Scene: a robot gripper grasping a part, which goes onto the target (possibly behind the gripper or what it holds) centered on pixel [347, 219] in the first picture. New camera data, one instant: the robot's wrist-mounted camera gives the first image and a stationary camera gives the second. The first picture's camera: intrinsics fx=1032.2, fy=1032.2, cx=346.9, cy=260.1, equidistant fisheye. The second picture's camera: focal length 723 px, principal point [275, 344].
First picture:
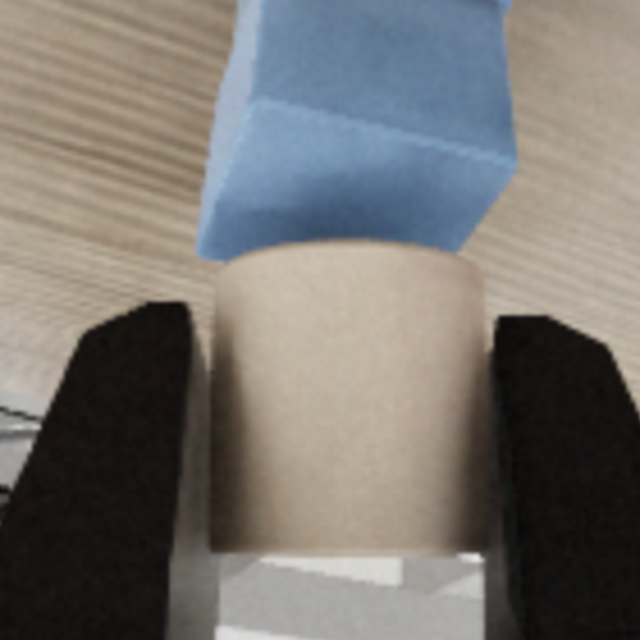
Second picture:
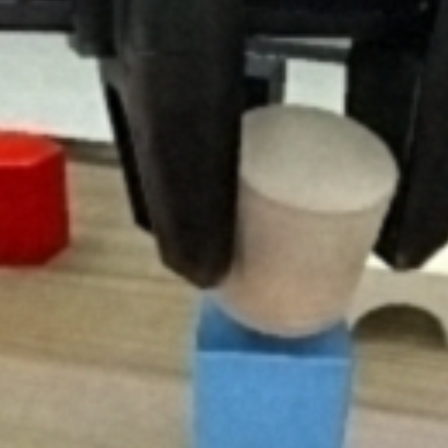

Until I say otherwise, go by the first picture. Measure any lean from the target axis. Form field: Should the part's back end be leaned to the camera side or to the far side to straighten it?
The back end should be leaned 19° to the camera side.

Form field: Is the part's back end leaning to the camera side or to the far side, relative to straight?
The back end leans 19° to the far side.

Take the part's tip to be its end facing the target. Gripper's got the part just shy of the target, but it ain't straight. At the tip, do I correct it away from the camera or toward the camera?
Away
